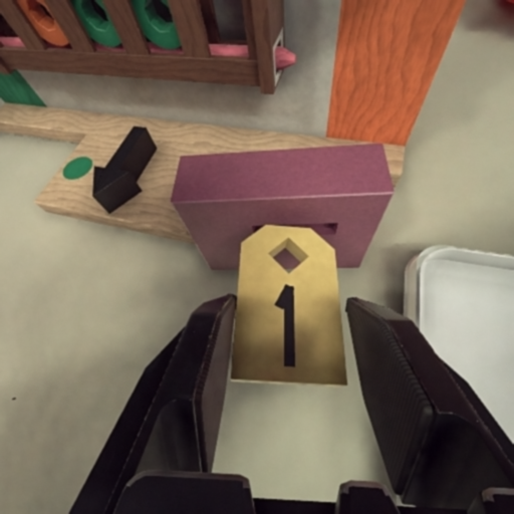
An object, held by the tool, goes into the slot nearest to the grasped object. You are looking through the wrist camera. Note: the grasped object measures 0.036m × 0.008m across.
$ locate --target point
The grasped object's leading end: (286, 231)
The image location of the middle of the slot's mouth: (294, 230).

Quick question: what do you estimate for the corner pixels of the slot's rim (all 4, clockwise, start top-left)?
(251, 225), (338, 222), (335, 234), (254, 236)
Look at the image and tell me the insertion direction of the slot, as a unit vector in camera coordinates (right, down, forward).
[0.04, -0.88, 0.46]
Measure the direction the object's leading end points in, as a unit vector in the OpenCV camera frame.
[0.04, -0.88, 0.47]
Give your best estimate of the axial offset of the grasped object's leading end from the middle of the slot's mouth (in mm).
7 mm
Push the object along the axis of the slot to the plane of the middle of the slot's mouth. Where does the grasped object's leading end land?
(286, 216)
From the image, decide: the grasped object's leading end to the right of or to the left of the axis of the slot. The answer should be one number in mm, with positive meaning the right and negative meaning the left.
-3
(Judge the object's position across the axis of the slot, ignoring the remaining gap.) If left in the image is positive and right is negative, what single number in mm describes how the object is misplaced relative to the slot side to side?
+3 mm
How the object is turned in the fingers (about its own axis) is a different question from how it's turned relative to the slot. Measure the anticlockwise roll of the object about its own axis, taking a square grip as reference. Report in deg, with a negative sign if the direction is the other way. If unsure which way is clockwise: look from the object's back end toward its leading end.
-5
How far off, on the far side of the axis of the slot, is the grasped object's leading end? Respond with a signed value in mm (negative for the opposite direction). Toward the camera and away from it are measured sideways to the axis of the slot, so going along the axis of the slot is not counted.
-11
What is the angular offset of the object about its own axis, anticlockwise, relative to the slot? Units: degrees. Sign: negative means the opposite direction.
-11
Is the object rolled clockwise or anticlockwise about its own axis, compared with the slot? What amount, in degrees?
clockwise, 11°
